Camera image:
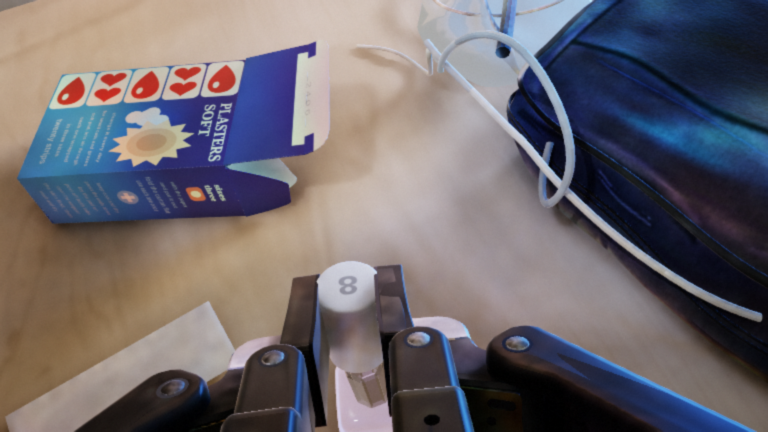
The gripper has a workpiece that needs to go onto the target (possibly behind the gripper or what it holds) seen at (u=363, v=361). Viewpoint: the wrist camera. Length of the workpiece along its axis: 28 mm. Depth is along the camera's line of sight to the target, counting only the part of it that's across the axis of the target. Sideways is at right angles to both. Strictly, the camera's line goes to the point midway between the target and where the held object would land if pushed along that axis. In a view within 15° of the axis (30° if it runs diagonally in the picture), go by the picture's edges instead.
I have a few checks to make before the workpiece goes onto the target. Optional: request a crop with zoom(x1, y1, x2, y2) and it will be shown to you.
zoom(240, 220, 420, 400)
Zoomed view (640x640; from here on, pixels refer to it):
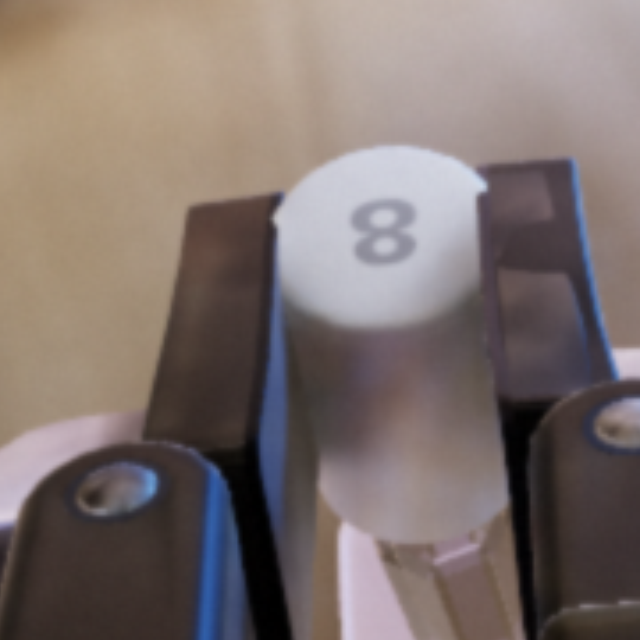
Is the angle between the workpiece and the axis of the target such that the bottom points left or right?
Left
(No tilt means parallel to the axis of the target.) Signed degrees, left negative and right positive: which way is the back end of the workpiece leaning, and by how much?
+5.6°
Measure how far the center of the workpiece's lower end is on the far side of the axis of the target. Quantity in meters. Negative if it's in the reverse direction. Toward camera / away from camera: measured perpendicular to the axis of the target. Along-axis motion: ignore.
-0.0017
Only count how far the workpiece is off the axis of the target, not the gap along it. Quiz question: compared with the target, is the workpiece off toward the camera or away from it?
Toward it
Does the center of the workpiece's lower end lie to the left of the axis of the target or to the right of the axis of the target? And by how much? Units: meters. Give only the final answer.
0.0004 m right
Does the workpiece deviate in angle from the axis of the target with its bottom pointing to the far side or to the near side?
Near side
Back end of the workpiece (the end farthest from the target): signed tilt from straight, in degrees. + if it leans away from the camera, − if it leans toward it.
9.6°
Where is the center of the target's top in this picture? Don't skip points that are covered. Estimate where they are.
(438, 504)
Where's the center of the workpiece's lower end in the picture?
(422, 448)
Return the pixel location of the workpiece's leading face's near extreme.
(457, 538)
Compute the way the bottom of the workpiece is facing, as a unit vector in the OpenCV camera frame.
[0.07, 0.71, 0.70]
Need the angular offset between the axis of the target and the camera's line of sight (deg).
22.7
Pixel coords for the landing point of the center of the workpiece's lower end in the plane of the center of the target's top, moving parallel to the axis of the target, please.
(448, 519)
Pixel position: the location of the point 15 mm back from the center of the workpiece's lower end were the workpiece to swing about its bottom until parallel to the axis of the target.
(394, 369)
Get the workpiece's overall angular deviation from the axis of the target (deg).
11.1
